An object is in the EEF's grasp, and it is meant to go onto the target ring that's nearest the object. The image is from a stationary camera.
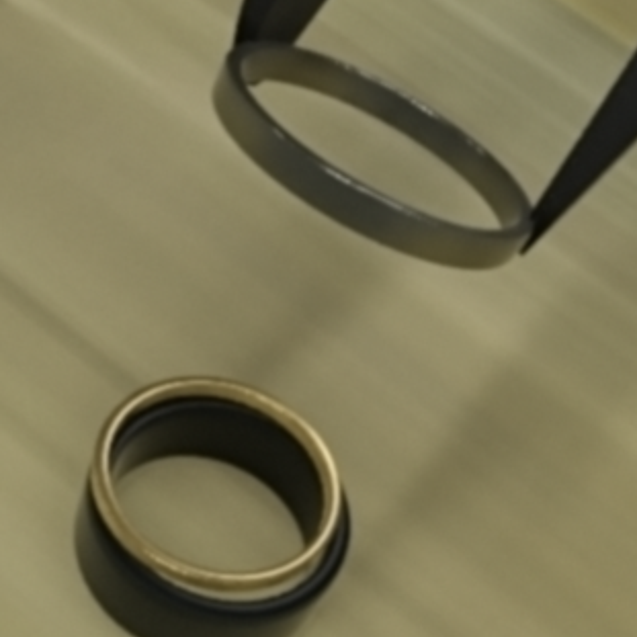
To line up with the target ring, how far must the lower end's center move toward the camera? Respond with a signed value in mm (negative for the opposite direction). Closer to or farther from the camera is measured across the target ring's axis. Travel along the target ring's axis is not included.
0

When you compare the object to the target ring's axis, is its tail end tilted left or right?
Right

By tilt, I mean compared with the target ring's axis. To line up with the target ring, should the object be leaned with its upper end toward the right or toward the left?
Its upper end should be leaned toward the left.

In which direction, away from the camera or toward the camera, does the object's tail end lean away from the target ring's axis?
Away

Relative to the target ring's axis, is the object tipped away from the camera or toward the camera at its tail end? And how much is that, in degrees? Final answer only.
Away, 13 degrees
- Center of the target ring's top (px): x=223, y=470
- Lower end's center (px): x=368, y=167
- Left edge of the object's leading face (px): x=216, y=81
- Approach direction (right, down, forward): [-0.34, 0.62, 0.71]
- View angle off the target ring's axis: 39 degrees
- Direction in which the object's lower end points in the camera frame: [-0.45, 0.72, 0.53]
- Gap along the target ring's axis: 32 mm
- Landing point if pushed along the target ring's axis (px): x=227, y=470
